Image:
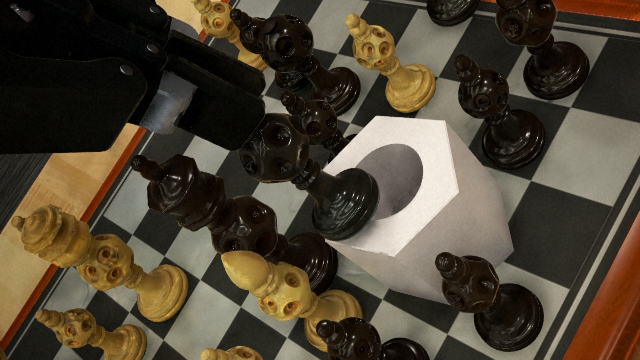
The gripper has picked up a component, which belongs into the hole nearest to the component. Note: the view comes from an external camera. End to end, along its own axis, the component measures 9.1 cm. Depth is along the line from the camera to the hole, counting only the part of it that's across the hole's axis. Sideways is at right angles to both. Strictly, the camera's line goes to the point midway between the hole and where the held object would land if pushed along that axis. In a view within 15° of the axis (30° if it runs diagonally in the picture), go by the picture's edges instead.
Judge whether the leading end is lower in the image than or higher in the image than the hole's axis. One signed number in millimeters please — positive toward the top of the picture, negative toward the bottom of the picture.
-17.7
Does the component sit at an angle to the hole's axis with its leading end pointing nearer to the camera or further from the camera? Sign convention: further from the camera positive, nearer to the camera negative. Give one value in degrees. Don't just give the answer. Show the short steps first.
Leading end at (350, 208)
50 mm back along its center line: (264, 142)
If it were straight, that would be at (279, 150)
The difference has a component of 18.9 px further from the camera
At about 1.78 px/mm, that's 18.9 / 1.78 = 10.6 mm
Its back end leans asin(10.6 / 50) = 12° that way, so its leading end points nearer to the camera
=> -12
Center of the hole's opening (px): (383, 180)
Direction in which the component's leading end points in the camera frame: [0.66, 0.52, 0.54]
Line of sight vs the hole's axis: 41°
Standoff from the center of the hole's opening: 4.9 mm
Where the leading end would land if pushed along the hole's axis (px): (356, 213)
